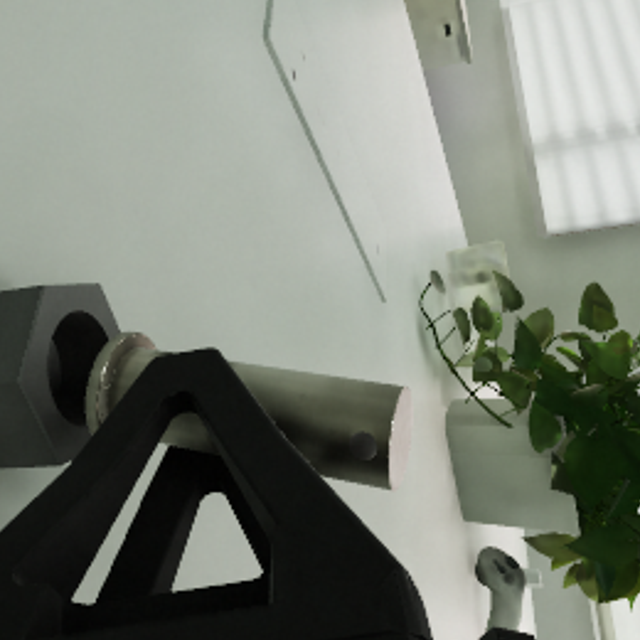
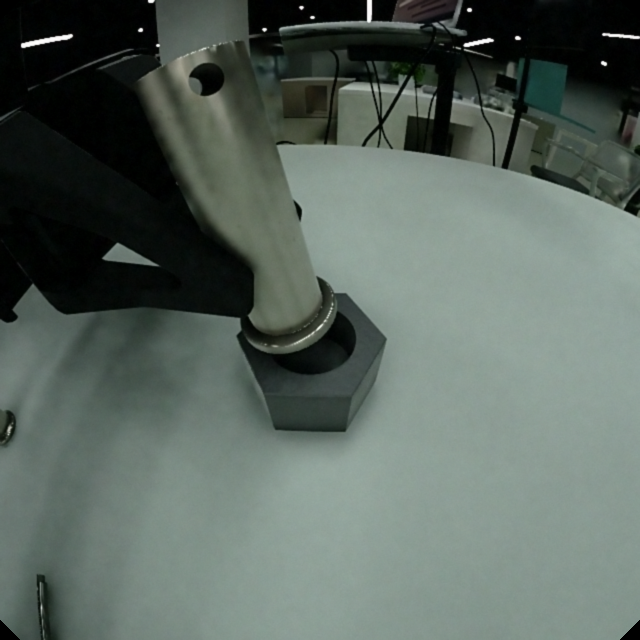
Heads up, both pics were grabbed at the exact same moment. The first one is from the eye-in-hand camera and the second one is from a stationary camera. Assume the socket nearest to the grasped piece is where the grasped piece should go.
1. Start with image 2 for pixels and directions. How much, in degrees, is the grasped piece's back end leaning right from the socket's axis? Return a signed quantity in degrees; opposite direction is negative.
-12.2
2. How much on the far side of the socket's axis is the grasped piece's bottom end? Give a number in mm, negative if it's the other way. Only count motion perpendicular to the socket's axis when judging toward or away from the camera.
-0.4
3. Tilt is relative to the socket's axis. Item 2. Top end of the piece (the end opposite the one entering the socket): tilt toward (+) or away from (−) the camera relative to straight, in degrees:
1.8°
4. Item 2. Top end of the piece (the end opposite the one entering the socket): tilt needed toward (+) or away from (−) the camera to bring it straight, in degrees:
-1.8°
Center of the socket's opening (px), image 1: [83, 368]
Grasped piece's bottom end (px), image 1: [119, 389]
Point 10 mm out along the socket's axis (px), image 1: [120, 364]
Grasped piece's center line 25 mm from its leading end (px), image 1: [219, 406]
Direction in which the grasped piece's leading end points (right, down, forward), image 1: [-0.91, -0.07, 0.41]
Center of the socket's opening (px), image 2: [310, 336]
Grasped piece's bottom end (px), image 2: [289, 313]
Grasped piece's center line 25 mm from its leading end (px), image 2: [256, 238]
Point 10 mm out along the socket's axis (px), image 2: [309, 312]
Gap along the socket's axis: 10.3 mm
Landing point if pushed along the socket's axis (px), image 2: [291, 338]
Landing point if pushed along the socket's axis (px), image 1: [80, 392]
